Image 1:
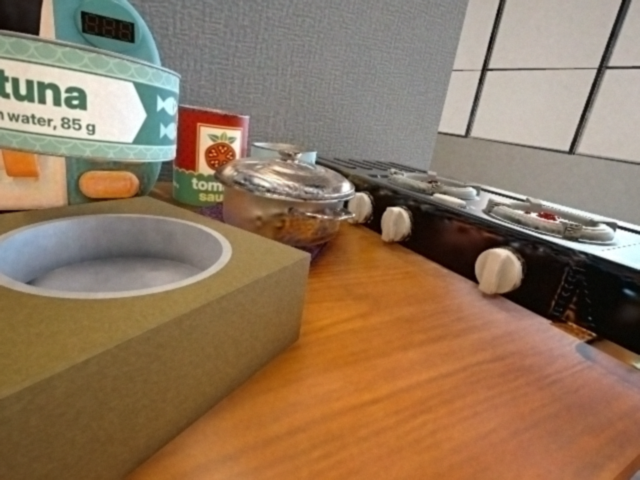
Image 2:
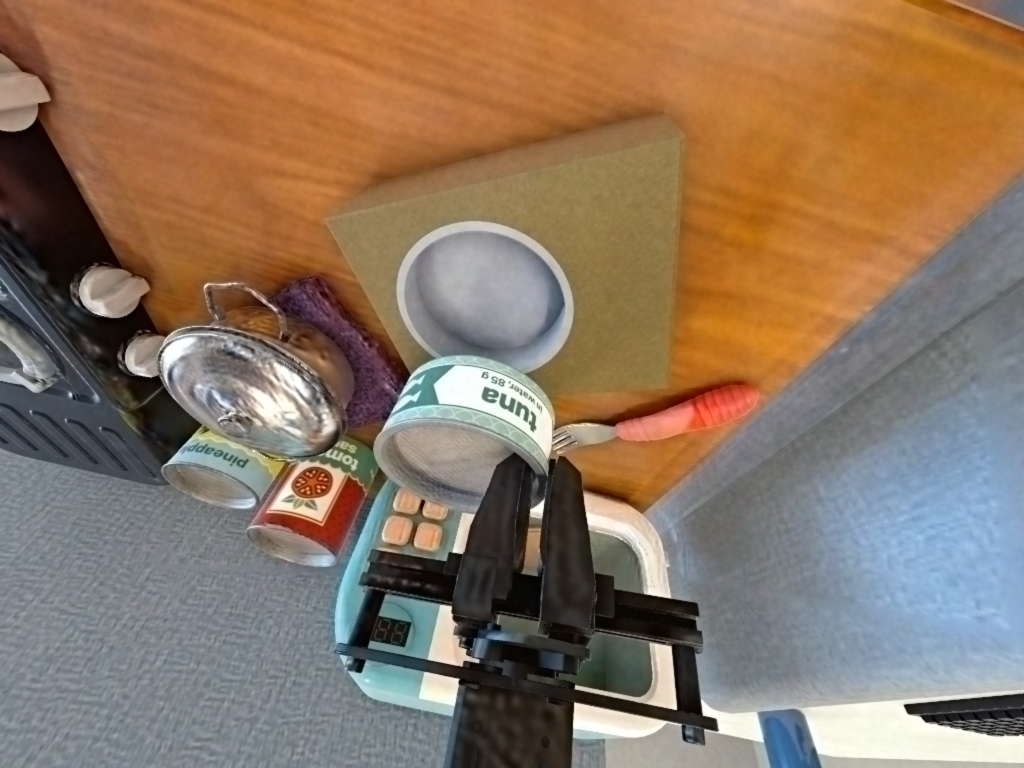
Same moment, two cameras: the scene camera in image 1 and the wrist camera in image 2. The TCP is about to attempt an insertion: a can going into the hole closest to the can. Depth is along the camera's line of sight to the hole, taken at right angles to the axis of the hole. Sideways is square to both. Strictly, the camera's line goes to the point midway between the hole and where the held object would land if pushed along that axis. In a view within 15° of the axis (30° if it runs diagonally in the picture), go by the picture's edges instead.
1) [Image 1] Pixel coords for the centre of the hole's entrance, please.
(121, 245)
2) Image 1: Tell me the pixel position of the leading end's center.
(83, 149)
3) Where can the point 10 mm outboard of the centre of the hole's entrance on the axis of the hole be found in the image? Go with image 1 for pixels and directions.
(120, 218)
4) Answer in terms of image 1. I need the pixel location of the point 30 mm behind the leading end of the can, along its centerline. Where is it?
(81, 62)
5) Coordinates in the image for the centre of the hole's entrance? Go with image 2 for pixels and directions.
(484, 312)
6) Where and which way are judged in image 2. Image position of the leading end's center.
(479, 410)
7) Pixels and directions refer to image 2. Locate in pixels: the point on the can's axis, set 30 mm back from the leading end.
(460, 472)
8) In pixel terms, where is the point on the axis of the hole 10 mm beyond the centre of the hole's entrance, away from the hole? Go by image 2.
(479, 326)
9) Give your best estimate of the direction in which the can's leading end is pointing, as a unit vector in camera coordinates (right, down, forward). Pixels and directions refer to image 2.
[0.18, -0.72, 0.67]
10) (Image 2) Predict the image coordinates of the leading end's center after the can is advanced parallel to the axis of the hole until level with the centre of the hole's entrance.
(490, 367)
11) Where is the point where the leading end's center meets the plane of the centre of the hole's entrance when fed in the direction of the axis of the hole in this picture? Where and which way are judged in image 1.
(87, 220)
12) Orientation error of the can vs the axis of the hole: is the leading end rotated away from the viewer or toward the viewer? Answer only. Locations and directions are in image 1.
toward
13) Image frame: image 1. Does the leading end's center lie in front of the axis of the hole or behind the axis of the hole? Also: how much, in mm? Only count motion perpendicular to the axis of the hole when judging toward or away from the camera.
behind, 29 mm
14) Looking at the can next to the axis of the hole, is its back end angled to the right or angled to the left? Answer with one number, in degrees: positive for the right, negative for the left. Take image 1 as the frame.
2
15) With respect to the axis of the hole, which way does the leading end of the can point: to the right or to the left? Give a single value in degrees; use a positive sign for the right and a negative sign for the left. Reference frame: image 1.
-2
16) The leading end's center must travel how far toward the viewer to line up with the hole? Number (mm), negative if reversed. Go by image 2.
29
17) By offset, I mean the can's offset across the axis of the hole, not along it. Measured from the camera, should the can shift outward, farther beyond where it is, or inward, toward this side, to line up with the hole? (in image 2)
Inward
